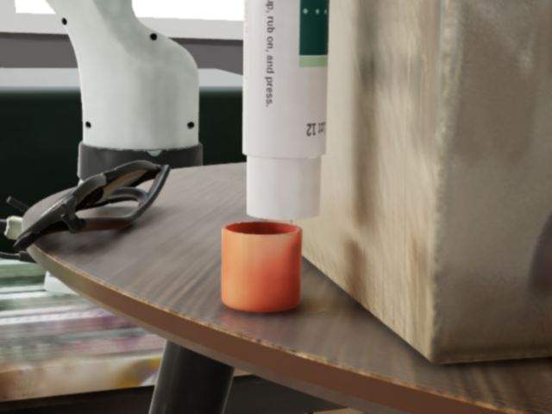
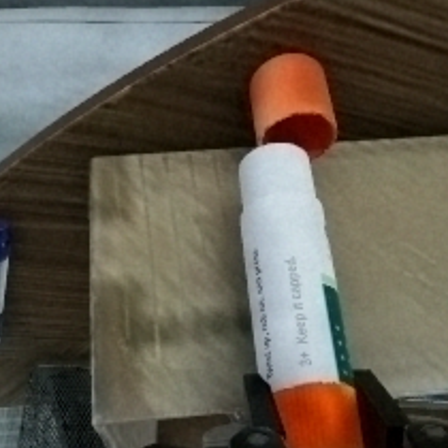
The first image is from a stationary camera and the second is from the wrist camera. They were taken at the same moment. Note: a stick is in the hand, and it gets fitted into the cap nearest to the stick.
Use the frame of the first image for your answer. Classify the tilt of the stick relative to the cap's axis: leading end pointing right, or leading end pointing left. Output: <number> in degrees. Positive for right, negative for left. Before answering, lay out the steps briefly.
Leading end at (283, 213)
50 mm back along its center line: (285, 54)
If it were straight, that would be at (286, 54)
The difference has a component of 0.9 px left
At about 3.21 px/mm, that's 0.9 / 3.21 = 0.3 mm
Its rear end leans asin(0.3 / 50) = 0° that way
Answer: 0
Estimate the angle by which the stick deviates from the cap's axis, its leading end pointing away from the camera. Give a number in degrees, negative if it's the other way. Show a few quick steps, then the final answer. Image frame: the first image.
If it were straight, the stick would be seen about 81° from end-on
It's seen about 80° from end-on
Its rear end leans 81 - 80 = 1° closer to the camera, so its leading end points farther from the camera
Answer: 1
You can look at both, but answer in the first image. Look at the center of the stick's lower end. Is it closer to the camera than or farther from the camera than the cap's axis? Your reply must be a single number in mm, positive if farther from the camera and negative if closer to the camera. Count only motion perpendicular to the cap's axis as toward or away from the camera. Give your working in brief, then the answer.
The first image: leading end at (283, 213), cap at (262, 228)
The second image: leading end at (273, 167), cap at (297, 140)
Let g be the gap along the axis, d the offset away from the first image's camera, and s the offset to the right in the first image
s ≈ 6.8 mm
In the first image it looks 4.9 mm out along the axis: 0.98 g + 0.17 d = 4.9
In the second image it looks -9.2 mm across the axis (right is positive): 0.88 d - 0.48 s = -9.2
Solving: g = 6.2 mm, d = -6.7 mm
Answer: -6.7
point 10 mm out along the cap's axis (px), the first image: (262, 197)
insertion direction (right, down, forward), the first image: [-0.02, 0.99, 0.15]
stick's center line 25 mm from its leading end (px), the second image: (283, 231)
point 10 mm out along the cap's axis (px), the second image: (302, 164)
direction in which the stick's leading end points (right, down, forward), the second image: [-0.09, -0.92, 0.38]
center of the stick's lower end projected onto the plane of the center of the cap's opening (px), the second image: (271, 152)
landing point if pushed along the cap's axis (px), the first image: (283, 232)
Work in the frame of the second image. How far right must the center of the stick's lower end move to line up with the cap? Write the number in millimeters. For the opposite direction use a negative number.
9.1
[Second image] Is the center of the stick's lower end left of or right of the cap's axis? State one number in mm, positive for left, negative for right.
9.1
